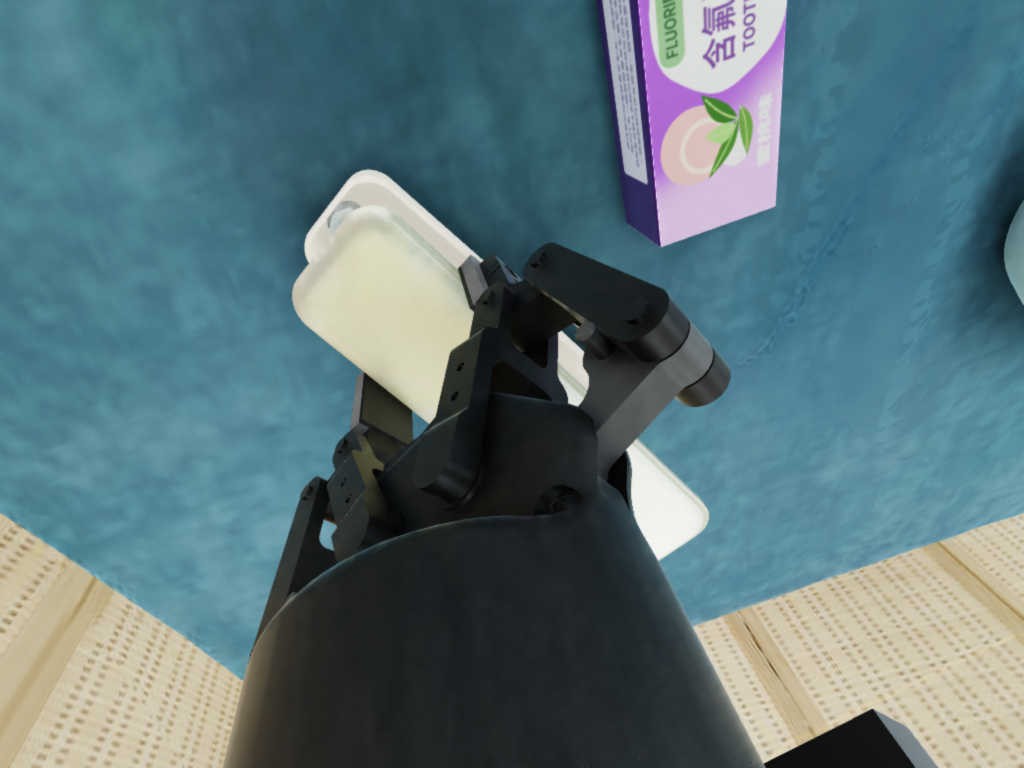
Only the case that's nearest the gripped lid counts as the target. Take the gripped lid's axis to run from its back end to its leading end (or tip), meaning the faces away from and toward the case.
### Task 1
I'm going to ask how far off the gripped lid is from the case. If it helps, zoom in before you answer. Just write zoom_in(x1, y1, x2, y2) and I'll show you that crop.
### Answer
zoom_in(140, 90, 760, 710)
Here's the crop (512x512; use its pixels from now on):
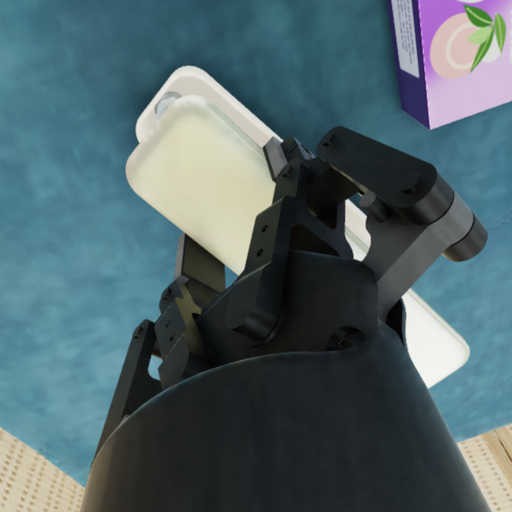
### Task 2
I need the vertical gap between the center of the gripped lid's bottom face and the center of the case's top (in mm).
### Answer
52.9 mm
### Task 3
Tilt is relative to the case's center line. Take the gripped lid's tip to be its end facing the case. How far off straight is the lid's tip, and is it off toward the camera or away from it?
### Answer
12°, away from the camera
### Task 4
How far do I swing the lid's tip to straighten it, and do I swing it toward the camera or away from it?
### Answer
12°, toward the camera
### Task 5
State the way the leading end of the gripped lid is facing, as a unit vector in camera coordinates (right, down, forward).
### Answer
[-0.03, -0.42, 0.91]
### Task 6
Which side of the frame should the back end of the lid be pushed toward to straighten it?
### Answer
Right
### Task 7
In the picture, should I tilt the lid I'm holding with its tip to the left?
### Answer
Yes
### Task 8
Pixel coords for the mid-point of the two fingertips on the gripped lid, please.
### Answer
(241, 202)
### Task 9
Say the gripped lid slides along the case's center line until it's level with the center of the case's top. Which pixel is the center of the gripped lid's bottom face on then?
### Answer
(298, 218)
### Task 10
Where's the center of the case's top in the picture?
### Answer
(296, 211)
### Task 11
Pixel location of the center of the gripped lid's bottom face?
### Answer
(317, 271)
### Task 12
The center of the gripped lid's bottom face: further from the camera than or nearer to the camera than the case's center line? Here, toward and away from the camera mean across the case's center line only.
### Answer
Further
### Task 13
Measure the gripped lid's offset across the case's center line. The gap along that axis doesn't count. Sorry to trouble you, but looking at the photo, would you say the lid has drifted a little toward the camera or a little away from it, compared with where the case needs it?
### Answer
away
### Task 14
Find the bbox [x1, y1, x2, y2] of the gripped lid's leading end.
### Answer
[131, 95, 461, 392]
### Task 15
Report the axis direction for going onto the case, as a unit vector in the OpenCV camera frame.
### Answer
[-0.20, -0.56, 0.81]
